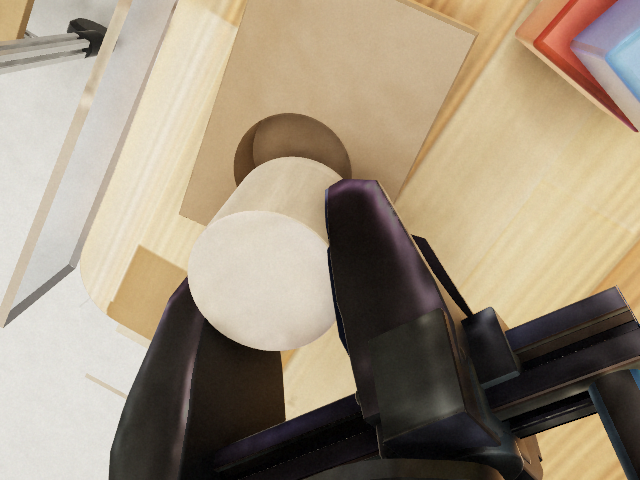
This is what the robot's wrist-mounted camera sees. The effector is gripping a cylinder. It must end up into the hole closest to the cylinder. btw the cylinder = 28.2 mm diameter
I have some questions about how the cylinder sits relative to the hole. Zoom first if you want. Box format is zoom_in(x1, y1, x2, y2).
zoom_in(160, 10, 430, 280)
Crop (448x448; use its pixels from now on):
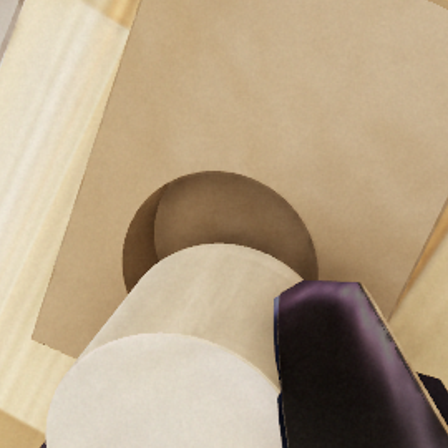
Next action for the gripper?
Tilt the cylinder's rear end 3° toward the top of the picture, pivoting on its leading end. Shift the cylinder 4.1 mm to the left and 5.5 mm toward the top of the picture. Then slide it straight in.
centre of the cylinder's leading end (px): (226, 345)
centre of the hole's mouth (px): (218, 271)
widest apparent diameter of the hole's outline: 201 px
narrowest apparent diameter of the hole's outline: 187 px
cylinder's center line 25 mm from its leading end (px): (183, 435)
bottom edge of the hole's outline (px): (220, 364)
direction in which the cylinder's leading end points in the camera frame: [0.15, -0.43, 0.89]
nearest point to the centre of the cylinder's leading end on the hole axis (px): (195, 303)
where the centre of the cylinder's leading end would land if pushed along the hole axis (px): (246, 309)
